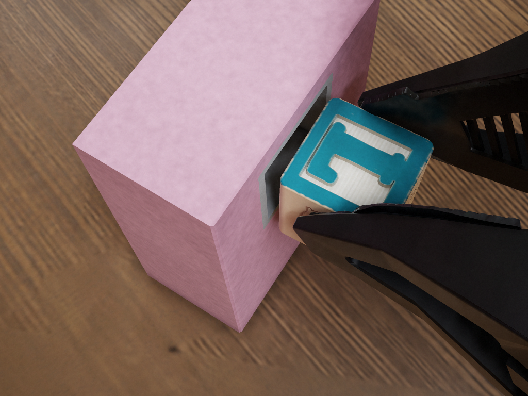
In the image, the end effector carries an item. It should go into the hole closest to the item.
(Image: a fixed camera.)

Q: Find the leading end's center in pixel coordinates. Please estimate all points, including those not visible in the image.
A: (302, 164)
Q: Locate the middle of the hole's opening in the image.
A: (296, 154)
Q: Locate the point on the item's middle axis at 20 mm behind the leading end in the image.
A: (367, 196)
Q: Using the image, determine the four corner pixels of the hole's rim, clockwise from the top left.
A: (327, 84), (323, 139), (268, 219), (264, 173)
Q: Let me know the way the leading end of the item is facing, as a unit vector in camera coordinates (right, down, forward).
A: [-0.87, -0.44, 0.22]
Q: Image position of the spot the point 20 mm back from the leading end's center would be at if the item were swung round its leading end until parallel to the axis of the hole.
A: (366, 199)
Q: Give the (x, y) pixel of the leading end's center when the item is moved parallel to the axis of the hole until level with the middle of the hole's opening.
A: (291, 158)
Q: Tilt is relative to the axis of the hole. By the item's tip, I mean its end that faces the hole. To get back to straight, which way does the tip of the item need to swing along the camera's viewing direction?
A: Away from the camera
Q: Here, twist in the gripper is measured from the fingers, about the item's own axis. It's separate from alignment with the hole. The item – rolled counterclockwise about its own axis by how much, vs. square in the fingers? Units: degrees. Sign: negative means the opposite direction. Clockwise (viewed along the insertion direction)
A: -2
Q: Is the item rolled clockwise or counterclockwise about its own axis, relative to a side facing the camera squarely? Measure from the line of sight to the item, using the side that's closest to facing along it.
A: clockwise
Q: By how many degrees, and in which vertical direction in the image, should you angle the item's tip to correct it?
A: 3° up
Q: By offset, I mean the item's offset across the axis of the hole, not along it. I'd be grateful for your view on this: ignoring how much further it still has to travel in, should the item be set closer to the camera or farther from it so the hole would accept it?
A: farther
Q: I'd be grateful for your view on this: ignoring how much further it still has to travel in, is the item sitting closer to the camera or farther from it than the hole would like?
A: closer
